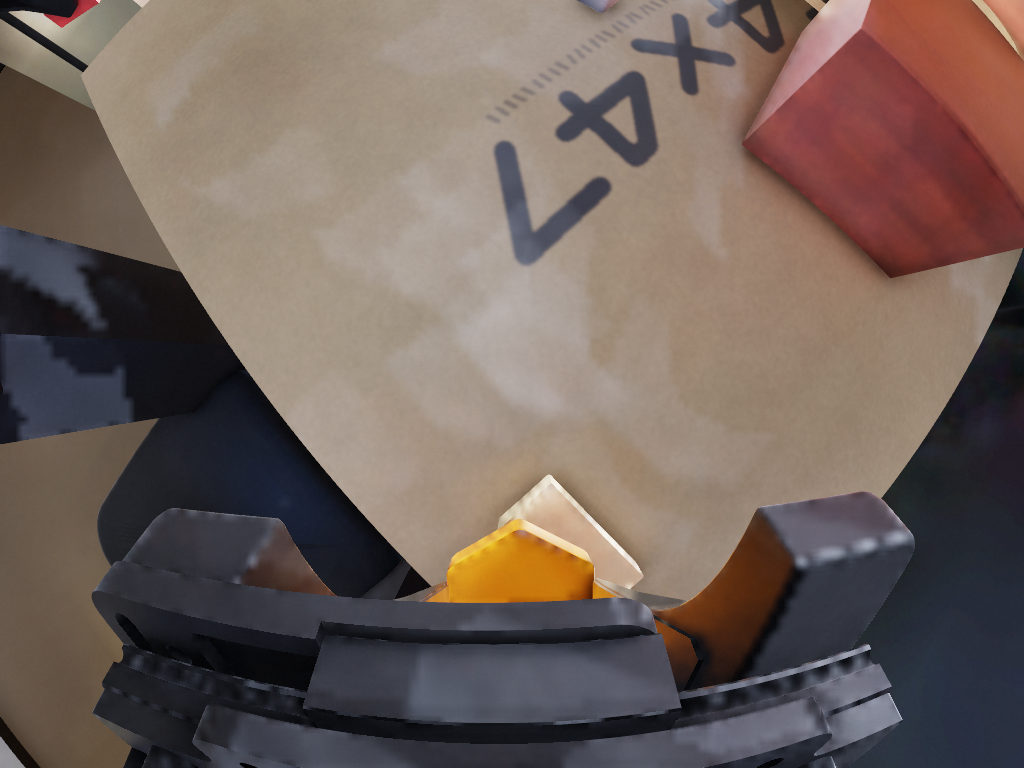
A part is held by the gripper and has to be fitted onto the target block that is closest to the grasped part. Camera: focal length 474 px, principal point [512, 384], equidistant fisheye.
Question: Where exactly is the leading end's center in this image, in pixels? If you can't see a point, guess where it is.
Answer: [520, 590]
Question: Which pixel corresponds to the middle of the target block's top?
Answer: [573, 556]
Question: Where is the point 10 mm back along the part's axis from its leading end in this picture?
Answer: [521, 601]
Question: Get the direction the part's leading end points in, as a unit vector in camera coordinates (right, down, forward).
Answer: [0.00, 0.06, 1.00]
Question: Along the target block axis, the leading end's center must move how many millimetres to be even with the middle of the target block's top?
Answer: 23 mm
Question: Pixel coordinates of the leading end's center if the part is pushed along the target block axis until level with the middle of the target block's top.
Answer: [520, 565]
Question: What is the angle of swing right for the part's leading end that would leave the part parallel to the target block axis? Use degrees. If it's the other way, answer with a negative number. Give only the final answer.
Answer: 1.4
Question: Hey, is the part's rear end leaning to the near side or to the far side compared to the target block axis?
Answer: near side
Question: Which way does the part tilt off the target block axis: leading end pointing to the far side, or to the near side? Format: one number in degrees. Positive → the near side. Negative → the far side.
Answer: -5.4
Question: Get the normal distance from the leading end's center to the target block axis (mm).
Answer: 21
